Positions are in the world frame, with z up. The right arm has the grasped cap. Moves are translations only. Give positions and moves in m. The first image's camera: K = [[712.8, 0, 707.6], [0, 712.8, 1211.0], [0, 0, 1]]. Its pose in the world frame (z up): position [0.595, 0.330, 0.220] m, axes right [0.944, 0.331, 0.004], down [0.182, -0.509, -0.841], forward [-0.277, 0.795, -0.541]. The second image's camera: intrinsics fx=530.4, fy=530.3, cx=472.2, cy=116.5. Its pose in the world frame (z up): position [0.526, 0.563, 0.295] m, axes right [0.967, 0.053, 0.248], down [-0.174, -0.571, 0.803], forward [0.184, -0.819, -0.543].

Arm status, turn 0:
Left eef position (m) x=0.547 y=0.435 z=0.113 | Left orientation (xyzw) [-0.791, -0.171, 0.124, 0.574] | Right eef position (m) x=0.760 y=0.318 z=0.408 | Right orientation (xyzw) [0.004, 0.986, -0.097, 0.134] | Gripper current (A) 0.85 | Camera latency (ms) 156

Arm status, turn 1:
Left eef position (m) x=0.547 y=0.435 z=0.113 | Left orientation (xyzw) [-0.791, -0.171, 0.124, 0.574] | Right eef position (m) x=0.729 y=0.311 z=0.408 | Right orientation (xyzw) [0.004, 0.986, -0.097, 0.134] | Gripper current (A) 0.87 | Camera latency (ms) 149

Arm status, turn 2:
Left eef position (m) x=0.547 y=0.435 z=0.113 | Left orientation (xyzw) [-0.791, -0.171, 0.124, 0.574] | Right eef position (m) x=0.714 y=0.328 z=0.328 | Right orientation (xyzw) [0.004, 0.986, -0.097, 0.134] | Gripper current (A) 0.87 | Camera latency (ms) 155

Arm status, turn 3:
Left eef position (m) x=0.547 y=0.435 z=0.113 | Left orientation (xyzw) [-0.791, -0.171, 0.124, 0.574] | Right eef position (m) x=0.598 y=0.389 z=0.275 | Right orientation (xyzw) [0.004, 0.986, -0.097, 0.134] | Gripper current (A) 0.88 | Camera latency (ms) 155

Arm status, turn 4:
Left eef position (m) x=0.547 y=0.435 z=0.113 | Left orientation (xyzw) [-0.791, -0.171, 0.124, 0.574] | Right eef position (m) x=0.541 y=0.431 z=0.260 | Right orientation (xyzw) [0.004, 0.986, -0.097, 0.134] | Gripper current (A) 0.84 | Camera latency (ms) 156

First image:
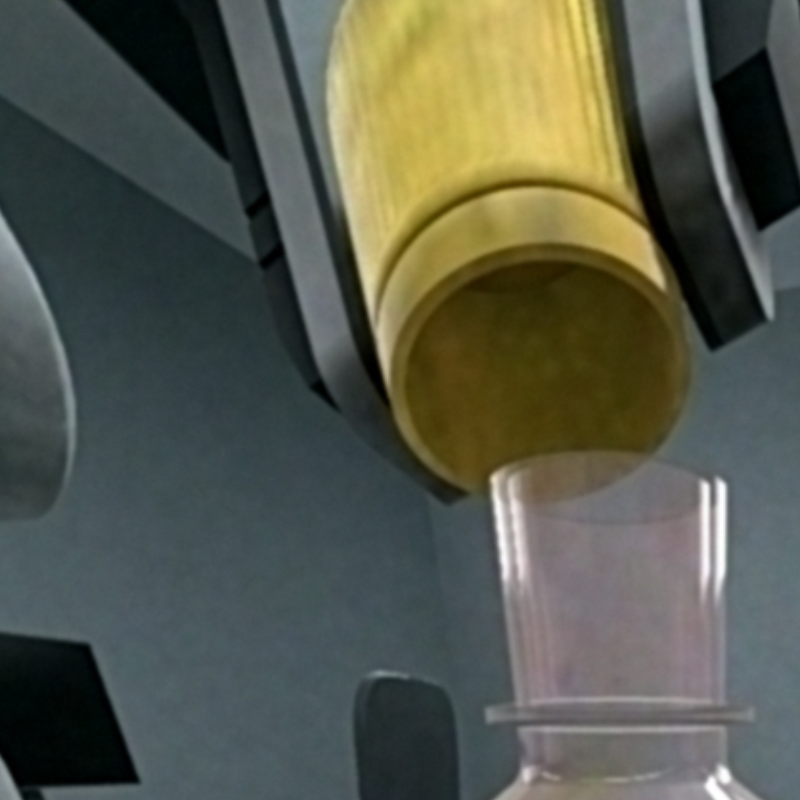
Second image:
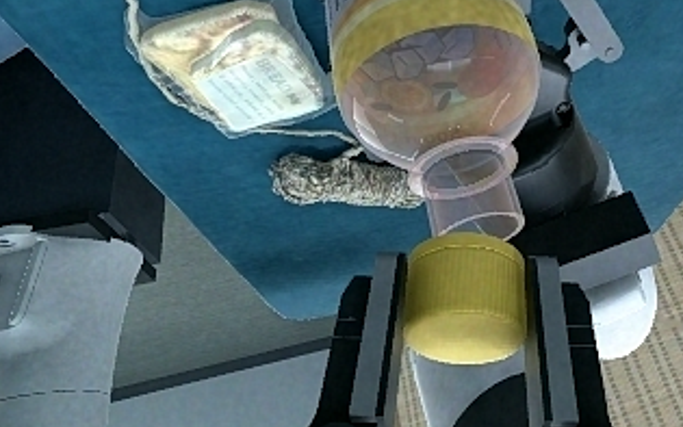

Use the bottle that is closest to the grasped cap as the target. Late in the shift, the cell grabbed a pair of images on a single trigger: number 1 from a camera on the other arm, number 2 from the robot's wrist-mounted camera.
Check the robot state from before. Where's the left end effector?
x=0.547 y=0.435 z=0.113

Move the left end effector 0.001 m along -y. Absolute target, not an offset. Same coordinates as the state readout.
x=0.547 y=0.434 z=0.113
